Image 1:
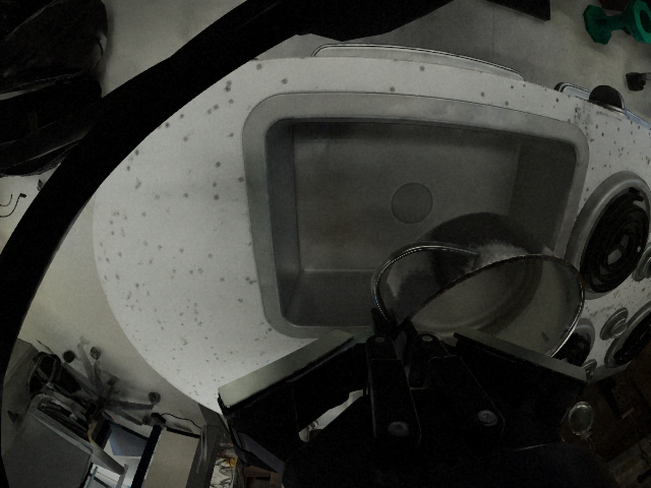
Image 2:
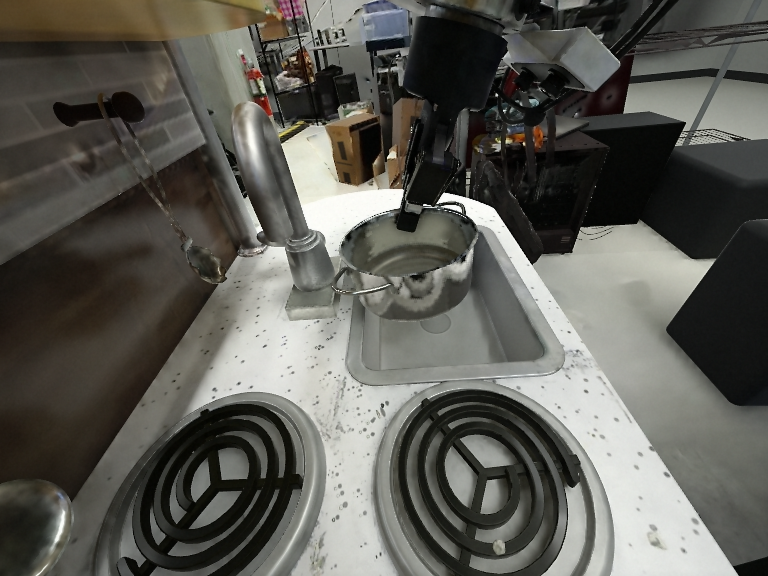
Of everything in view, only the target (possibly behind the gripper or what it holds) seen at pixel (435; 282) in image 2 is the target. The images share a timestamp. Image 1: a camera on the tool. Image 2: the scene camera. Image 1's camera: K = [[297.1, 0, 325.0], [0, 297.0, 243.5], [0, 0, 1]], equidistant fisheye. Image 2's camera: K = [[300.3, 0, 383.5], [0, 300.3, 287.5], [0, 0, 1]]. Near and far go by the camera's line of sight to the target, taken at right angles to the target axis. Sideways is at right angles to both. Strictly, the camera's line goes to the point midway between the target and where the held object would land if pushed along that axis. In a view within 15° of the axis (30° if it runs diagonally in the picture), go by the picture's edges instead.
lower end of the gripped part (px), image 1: (462, 280)
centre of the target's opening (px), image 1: (437, 239)
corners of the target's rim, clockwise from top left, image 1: (262, 119), (579, 145), (527, 314), (282, 325)
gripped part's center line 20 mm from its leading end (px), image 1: (471, 299)
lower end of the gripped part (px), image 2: (413, 286)
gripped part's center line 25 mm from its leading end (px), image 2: (410, 267)
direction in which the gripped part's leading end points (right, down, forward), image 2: [0.17, 0.78, 0.61]
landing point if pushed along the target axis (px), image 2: (413, 295)
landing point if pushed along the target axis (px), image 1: (456, 270)
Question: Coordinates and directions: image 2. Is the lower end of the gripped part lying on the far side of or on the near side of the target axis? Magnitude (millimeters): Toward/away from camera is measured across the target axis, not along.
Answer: 23 mm to the near side
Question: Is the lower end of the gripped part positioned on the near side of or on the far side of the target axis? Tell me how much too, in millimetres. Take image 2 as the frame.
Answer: 23 mm to the near side
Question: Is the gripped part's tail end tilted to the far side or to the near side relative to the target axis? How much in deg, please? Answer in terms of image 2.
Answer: 1 deg to the far side
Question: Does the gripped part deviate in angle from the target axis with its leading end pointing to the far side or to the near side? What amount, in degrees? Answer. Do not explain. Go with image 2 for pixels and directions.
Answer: 1 deg to the near side
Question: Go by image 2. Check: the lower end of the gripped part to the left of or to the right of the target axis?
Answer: left
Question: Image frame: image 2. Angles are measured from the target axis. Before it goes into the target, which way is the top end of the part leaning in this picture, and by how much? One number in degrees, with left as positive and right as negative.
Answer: 5°
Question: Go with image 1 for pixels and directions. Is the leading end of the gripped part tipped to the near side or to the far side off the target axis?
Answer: near side
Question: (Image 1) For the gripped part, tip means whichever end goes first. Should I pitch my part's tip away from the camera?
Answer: Yes.
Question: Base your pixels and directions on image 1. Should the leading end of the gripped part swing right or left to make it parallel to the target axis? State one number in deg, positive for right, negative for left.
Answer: -4
